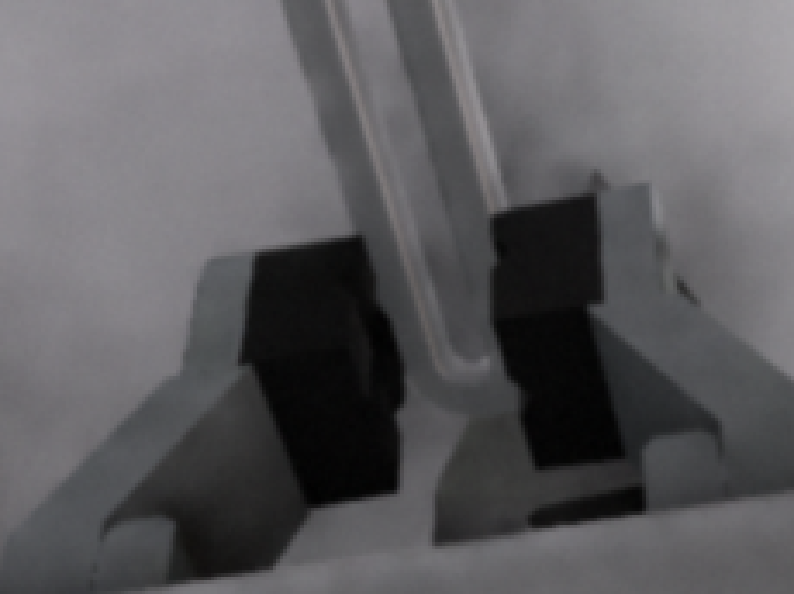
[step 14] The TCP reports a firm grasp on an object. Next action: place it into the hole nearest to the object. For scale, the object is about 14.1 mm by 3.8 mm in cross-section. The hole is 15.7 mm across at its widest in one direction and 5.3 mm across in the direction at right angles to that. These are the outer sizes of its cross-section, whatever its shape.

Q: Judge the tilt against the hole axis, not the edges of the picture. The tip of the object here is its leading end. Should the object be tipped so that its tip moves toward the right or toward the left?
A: Its tip should move toward the right.
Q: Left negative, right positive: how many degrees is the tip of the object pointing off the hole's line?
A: -3°
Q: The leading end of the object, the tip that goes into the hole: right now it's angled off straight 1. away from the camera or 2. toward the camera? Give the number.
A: 1
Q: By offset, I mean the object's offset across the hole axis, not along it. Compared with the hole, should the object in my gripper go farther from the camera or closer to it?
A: It should go closer to the camera.
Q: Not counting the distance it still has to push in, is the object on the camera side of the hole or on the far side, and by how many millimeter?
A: On the far side, 10 mm.
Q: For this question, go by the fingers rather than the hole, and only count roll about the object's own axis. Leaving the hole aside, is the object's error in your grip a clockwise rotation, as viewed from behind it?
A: Yes
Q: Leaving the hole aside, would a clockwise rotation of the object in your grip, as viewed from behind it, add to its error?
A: Yes
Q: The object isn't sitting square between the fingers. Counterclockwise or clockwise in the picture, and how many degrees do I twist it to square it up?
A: Counterclockwise, 10°
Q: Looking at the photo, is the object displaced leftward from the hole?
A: Yes
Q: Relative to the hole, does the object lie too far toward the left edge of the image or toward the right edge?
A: It lies too far toward the left edge.
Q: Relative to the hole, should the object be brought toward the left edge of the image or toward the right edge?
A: It should be brought toward the right edge.
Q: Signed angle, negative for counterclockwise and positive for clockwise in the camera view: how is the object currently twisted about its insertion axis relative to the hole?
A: 10°
